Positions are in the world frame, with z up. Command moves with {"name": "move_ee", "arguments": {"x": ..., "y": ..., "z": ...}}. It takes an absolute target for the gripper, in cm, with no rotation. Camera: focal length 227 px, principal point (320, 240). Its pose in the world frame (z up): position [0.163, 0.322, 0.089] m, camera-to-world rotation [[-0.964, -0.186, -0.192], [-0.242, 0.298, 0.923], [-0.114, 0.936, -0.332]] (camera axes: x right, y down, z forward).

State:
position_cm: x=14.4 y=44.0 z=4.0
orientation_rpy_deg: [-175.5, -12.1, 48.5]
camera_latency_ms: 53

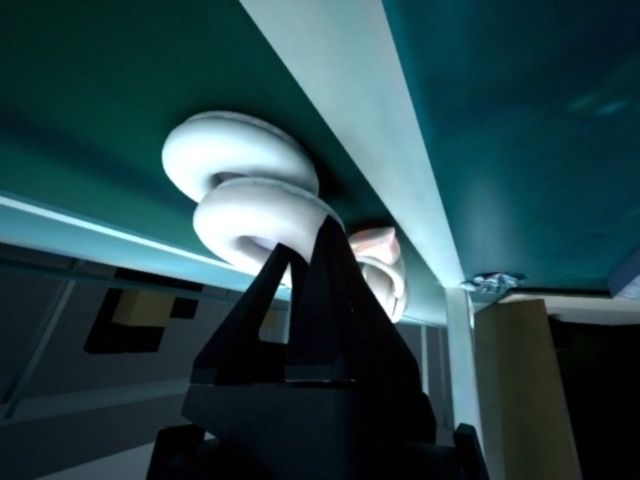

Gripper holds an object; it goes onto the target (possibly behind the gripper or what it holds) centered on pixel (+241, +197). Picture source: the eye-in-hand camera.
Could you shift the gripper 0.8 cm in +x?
{"name": "move_ee", "arguments": {"x": 15.2, "y": 44.0, "z": 4.0}}

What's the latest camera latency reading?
53 ms
